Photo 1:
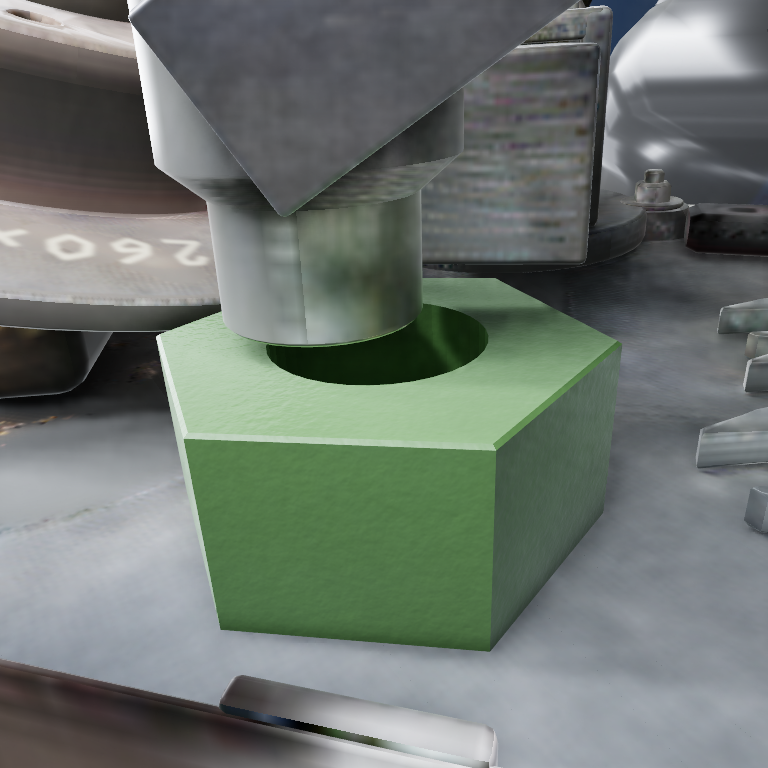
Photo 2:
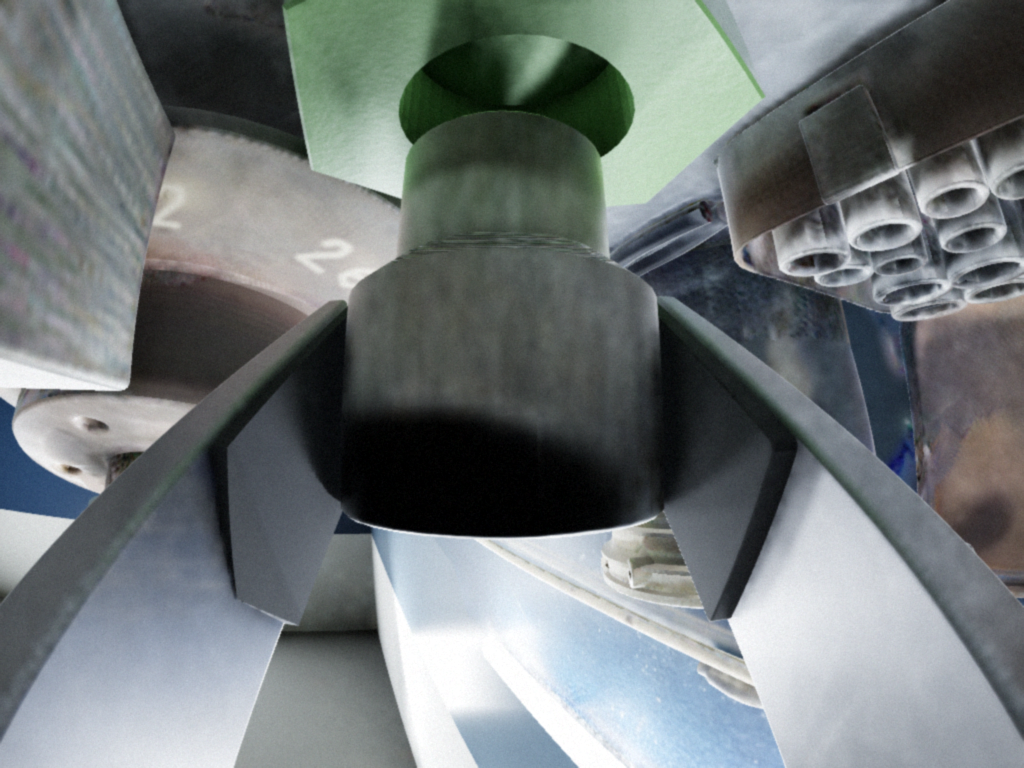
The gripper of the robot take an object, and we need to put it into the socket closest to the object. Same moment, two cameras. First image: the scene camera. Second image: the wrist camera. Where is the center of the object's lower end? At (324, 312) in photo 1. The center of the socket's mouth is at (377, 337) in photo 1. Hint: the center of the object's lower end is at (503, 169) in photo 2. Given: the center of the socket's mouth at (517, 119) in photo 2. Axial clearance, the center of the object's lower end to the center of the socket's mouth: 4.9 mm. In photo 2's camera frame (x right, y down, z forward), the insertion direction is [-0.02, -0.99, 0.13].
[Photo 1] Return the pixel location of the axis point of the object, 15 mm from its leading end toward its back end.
(318, 235)

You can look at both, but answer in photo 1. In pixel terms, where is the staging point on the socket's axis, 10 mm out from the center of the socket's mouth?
(374, 288)

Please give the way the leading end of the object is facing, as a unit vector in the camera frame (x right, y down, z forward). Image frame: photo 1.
[0.04, 0.91, 0.41]

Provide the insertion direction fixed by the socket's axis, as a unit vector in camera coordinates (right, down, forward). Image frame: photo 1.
[0.04, 0.90, 0.43]

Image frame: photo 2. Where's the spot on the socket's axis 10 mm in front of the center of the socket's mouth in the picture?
(518, 162)

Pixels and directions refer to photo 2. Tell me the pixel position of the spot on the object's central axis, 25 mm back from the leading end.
(502, 287)

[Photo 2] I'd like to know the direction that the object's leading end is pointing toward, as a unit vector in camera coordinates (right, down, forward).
[0.00, -0.99, 0.14]

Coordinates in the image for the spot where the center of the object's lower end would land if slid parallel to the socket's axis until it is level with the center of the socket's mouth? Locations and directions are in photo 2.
(503, 149)

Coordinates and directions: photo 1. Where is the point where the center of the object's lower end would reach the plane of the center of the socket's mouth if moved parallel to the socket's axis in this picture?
(326, 336)

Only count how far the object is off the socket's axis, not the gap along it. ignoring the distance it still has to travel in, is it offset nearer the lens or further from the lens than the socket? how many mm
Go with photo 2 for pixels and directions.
further from the lens, 9.8 mm

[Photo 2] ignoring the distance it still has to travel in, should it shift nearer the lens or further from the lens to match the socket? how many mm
nearer the lens, 9.8 mm

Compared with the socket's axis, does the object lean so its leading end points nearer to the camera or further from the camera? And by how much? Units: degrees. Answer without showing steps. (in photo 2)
0 degrees

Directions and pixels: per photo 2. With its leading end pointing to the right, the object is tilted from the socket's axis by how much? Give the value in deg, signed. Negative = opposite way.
+1
